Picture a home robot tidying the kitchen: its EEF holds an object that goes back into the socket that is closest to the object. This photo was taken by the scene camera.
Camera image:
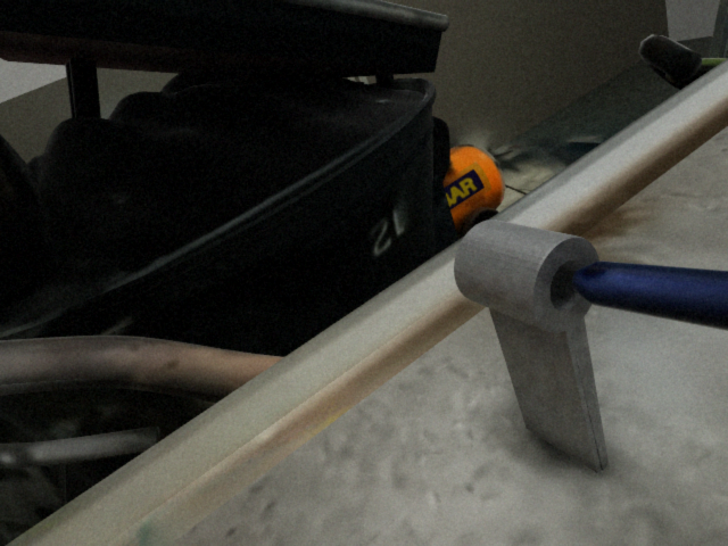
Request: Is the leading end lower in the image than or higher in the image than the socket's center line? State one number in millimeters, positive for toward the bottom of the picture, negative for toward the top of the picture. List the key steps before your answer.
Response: Leading end at (578, 280), socket at (568, 285)
Gap along the axis ≈ 1.1 mm
Pushed straight in, it lands at (574, 279)
Its miss has a component of 8.0 px toward the top of the picture
Scale that way ≈ 4.27 px/mm
Offset = 8.0 / 4.27 = 1.9 mm
Final answer: -1.9
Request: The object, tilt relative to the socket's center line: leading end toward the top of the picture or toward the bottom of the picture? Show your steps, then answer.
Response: Leading end at (578, 280)
20 mm back along its center line: (669, 292)
If it were straight, that would be at (662, 304)
The difference has a component of 13.5 px toward the top of the picture
At about 4.98 px/mm, that's 13.5 / 4.98 = 2.7 mm
Its back end leans asin(2.7 / 20) = 8° that way, so its leading end points toward the bottom of the picture
Final answer: Down
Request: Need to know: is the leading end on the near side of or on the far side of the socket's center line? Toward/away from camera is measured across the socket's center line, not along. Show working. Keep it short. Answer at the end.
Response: Leading end at (578, 280), socket at (568, 285)
Gap along the axis ≈ 1.1 mm
Pushed straight in, it lands at (574, 279)
Its miss has a component of 4.0 px to the far side
Scale that way ≈ 2.67 px/mm
Offset = 4.0 / 2.67 = 1.5 mm
Final answer: Far side
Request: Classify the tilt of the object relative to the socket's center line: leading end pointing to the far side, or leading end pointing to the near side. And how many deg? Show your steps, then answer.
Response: If it were straight, the object would be seen about 55° from end-on
It's seen about 59° from end-on
Its back end leans 59 - 55 = 4° to the far side, so its leading end points to the near side
Final answer: 4 degrees to the near side
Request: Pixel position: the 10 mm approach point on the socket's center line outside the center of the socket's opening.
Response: (606, 297)
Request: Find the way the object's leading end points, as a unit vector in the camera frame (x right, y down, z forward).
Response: [-0.59, -0.11, 0.80]
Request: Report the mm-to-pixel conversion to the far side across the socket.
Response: 2.7
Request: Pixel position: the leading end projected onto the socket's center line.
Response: (572, 287)
